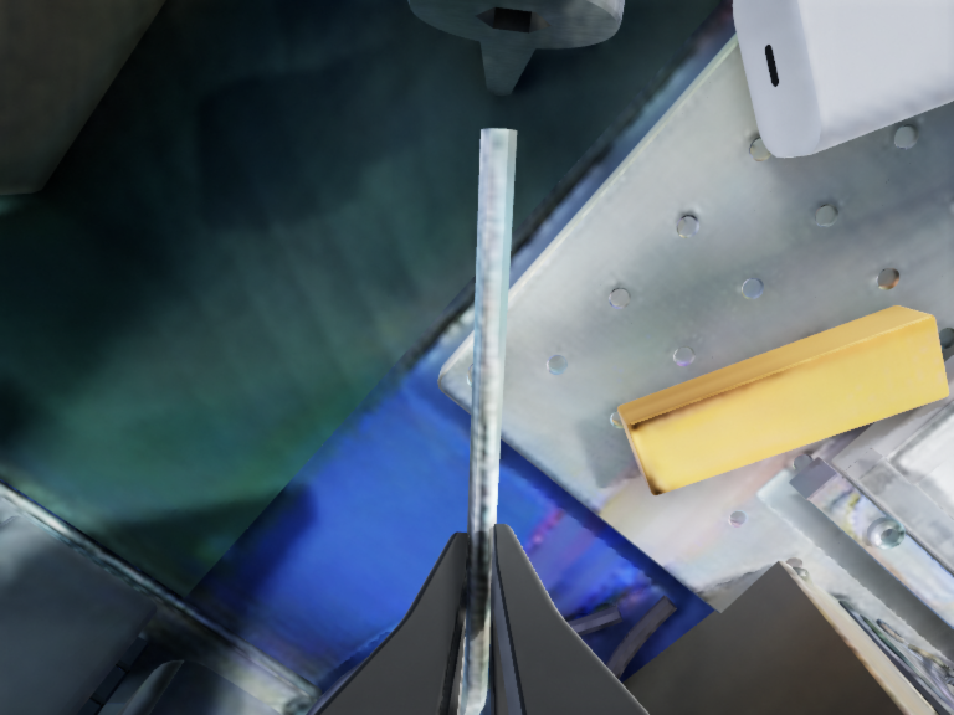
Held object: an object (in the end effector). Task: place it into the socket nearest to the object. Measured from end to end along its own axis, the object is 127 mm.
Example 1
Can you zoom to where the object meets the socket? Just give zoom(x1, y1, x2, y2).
zoom(350, 0, 710, 360)
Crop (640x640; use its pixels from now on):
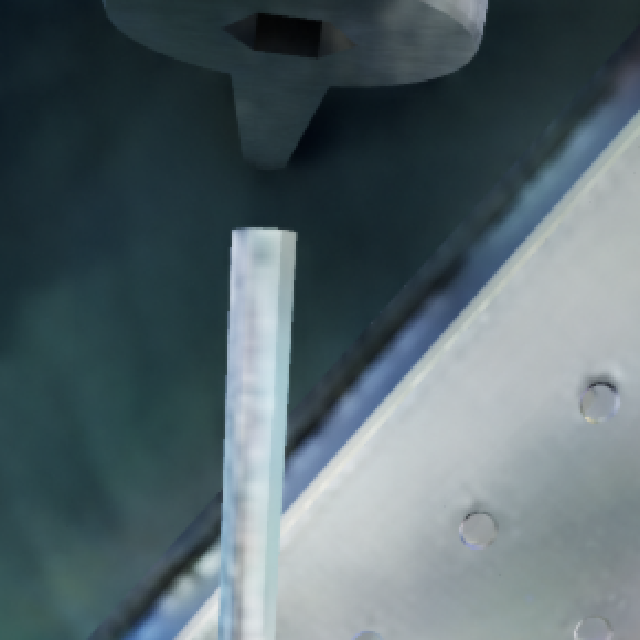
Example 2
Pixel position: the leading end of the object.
(264, 230)
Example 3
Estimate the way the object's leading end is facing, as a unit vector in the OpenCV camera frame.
[0.04, -0.95, -0.32]
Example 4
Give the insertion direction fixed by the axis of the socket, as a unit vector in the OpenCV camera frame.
[0.11, -0.95, -0.28]
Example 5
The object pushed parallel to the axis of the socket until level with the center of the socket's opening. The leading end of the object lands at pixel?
(286, 38)
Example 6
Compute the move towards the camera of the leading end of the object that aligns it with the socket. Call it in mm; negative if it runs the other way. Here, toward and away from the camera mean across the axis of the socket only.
0.4
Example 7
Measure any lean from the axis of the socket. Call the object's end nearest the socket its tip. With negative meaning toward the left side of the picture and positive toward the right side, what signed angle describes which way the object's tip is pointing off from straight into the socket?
-4°
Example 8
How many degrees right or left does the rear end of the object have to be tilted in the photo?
4° left.
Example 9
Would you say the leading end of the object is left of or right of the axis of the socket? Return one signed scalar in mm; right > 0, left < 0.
-0.2
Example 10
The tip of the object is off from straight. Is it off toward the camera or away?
toward
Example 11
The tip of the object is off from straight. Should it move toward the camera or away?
away
